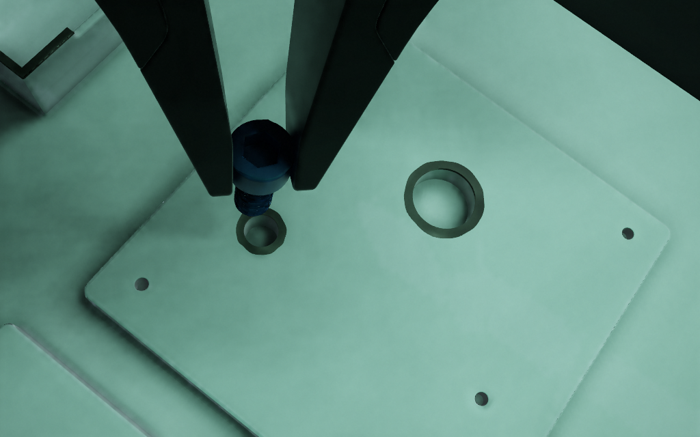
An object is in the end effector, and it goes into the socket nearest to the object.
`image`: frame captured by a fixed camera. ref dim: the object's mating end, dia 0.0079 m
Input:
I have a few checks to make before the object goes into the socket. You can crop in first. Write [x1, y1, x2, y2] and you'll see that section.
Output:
[170, 100, 330, 260]
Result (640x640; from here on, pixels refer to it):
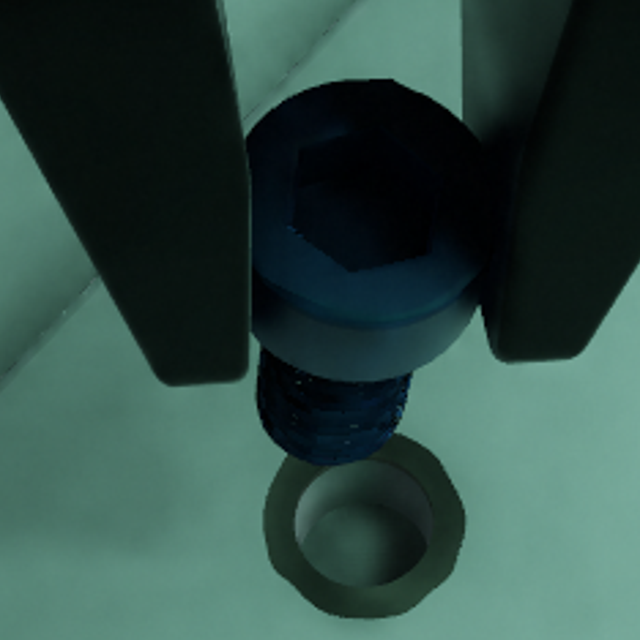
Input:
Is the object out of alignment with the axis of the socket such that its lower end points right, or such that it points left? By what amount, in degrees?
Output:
Left, 4°
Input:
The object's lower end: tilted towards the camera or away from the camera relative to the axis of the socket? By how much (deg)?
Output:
Away, 1°
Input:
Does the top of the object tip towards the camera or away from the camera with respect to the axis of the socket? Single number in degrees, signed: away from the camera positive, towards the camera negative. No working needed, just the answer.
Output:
-1
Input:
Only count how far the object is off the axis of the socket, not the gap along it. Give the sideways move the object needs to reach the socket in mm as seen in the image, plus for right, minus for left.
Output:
+2 mm
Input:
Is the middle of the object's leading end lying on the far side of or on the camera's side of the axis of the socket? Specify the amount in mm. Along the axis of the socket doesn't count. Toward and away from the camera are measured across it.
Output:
Camera's side, 2 mm
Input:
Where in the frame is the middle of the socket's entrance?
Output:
(364, 521)
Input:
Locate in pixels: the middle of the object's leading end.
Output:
(329, 400)
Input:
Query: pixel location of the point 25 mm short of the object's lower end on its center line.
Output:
(361, 223)
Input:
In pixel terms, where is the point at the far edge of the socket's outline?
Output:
(362, 455)
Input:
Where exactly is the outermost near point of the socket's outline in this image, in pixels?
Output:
(366, 587)
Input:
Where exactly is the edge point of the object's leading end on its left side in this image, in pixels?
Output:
(254, 400)
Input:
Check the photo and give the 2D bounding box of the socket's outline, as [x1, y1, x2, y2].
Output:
[293, 455, 433, 587]
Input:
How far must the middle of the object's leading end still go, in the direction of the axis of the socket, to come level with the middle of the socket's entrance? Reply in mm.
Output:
28 mm
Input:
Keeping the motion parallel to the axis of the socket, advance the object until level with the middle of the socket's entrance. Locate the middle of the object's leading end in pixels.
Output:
(336, 552)
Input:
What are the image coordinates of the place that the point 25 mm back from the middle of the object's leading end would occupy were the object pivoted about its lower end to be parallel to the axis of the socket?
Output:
(321, 215)
